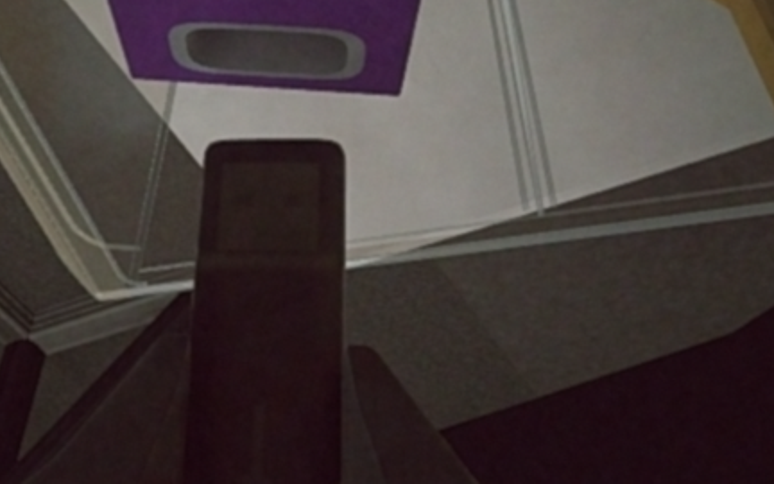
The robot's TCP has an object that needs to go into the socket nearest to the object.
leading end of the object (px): (275, 150)
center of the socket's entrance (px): (266, 52)
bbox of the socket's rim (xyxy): [185, 28, 347, 74]
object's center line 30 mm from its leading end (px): (265, 380)
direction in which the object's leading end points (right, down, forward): [0.07, -0.88, 0.47]
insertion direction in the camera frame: [0.11, -0.90, 0.41]
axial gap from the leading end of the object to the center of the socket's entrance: 8 mm
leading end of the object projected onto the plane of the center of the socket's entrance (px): (280, 96)

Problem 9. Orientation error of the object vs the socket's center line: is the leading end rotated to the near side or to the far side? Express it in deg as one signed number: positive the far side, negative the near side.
4

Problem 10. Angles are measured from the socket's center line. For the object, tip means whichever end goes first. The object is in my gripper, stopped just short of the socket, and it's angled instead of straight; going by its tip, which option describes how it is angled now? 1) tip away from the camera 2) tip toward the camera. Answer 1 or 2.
1

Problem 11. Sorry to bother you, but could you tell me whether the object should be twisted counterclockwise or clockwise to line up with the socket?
Clockwise

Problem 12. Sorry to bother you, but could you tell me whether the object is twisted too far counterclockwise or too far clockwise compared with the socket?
Counterclockwise

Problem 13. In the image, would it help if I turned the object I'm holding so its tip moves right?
Yes

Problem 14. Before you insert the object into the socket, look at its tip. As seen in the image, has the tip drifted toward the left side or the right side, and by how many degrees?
The left side, 2 degrees

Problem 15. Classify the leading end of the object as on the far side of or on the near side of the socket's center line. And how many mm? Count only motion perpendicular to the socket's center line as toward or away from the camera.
far side, 12 mm

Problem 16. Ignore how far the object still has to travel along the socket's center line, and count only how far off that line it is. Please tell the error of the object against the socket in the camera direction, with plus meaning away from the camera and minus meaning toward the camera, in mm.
+12 mm

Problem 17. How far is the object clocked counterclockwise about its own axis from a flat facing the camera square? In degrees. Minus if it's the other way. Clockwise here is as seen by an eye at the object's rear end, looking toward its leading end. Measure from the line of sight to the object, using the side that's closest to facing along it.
6

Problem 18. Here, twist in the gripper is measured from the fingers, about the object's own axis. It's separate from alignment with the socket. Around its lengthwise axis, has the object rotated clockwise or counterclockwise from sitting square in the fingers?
counterclockwise
